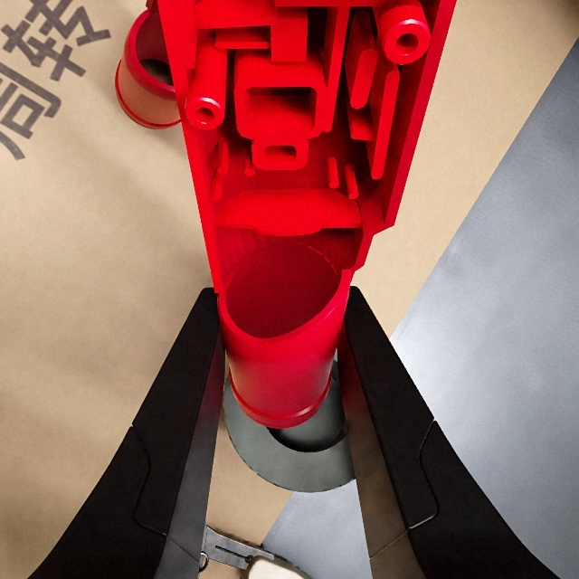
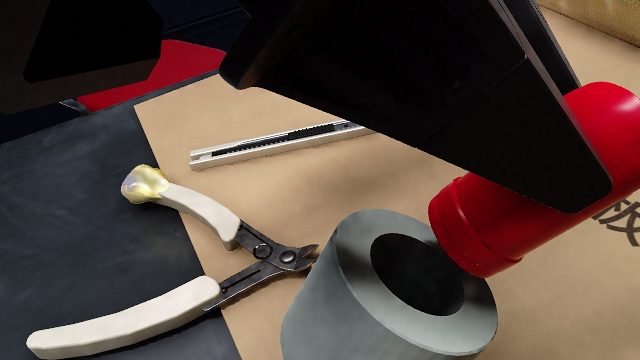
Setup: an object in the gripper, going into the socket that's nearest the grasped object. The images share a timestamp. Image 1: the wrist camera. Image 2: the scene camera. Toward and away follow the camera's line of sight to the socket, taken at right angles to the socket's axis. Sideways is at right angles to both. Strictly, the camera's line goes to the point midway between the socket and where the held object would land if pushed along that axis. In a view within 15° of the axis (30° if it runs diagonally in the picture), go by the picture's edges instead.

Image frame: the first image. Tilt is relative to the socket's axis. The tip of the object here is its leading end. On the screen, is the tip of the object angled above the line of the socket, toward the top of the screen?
No
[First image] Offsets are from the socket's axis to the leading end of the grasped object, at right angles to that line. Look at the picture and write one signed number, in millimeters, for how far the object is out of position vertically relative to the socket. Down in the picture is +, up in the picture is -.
-3.9 mm
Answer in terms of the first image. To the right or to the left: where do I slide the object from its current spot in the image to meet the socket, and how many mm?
To the right, 8.4 mm
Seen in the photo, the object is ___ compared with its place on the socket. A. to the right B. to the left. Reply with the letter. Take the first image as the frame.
B
